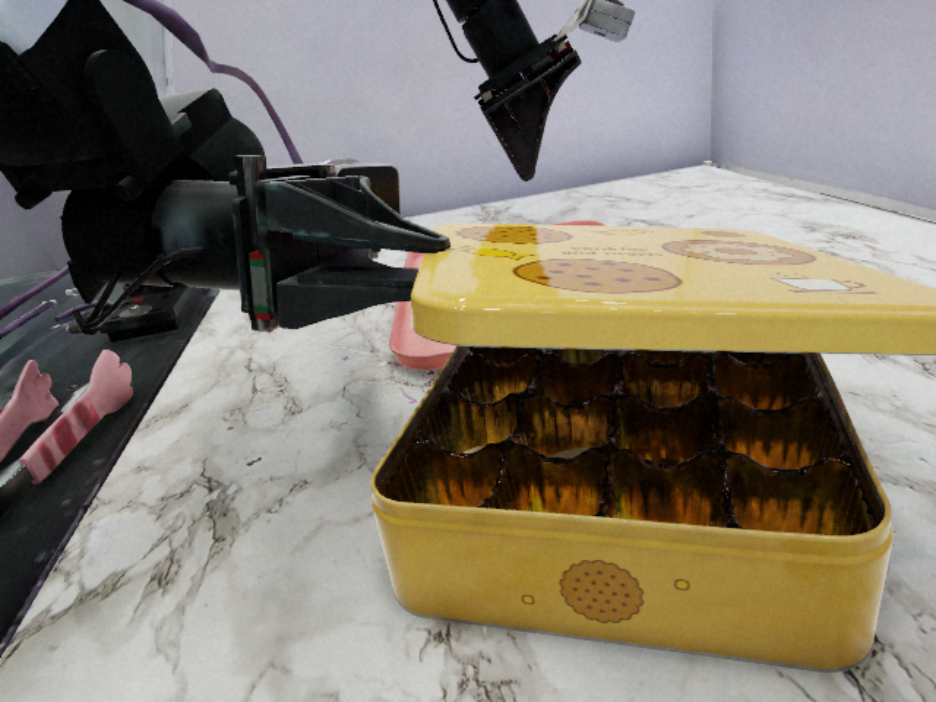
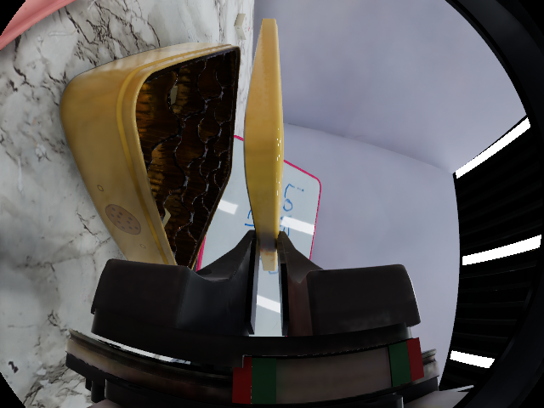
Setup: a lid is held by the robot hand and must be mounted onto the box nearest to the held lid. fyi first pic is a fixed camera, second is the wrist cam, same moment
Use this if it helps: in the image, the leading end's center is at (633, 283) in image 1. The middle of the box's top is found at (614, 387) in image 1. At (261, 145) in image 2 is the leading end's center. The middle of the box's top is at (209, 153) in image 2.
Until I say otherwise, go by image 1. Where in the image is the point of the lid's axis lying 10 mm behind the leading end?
(636, 261)
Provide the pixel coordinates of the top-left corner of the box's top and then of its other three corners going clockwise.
(476, 313), (800, 306), (912, 546), (351, 501)
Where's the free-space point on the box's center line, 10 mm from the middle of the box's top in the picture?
(614, 367)
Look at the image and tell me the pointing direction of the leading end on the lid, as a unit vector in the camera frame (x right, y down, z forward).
[-0.02, 0.95, 0.32]
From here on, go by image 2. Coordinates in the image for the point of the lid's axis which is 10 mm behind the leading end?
(273, 145)
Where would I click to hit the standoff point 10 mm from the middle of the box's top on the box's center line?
(219, 155)
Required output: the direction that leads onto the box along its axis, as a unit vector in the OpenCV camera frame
[-0.98, -0.20, -0.01]
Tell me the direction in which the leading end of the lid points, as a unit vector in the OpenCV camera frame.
[-1.00, 0.00, 0.01]
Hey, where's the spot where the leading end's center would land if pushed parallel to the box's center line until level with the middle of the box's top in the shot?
(212, 137)
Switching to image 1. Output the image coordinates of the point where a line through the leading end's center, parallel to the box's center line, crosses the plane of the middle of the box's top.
(636, 375)
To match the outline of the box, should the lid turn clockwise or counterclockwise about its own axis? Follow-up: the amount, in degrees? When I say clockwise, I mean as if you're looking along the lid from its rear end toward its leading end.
17 degrees clockwise
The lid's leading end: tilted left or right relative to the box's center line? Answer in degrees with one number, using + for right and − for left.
-8
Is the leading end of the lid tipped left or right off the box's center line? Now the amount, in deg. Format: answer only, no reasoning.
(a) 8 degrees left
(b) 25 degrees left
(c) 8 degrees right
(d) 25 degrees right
a
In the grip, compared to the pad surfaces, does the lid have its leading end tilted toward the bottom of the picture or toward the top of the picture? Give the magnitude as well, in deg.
90 degrees down
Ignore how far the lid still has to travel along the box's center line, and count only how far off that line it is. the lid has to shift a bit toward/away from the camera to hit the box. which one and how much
toward, 11.0 mm
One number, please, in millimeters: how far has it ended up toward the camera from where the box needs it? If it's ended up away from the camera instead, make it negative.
-11.0 mm
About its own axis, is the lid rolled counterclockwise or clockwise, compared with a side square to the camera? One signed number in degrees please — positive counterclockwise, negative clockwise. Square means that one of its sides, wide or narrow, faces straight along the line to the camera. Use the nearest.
16
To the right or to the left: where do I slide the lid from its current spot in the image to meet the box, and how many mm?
To the left, 9.8 mm
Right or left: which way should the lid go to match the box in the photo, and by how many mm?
Left, 9.8 mm
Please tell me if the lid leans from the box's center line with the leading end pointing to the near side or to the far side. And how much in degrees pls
8 degrees to the near side
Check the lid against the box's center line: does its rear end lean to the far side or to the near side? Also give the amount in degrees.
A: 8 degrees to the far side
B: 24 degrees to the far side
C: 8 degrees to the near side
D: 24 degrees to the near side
A
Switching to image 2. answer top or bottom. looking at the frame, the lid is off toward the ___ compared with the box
top
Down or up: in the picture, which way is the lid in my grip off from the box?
up
